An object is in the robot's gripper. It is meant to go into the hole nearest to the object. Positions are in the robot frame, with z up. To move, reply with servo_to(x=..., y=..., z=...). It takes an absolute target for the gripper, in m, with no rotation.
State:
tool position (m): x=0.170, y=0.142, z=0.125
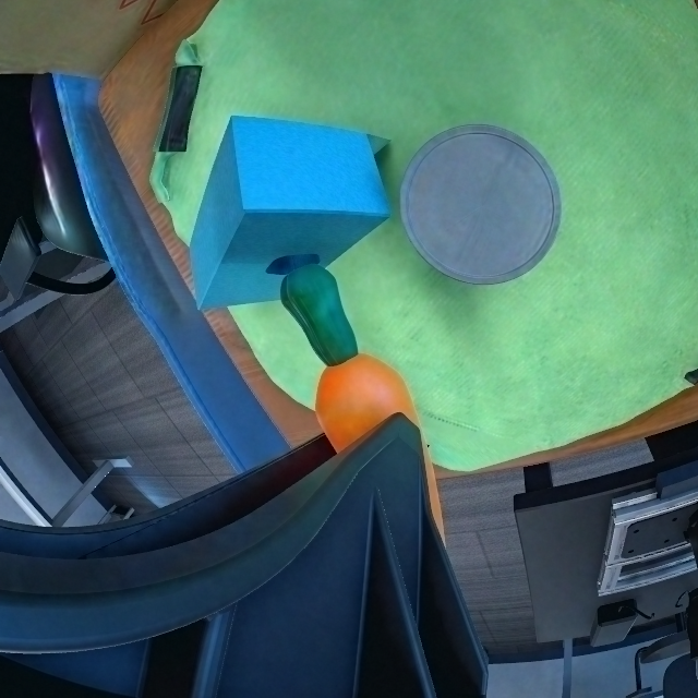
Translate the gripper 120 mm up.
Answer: servo_to(x=0.170, y=0.142, z=0.245)
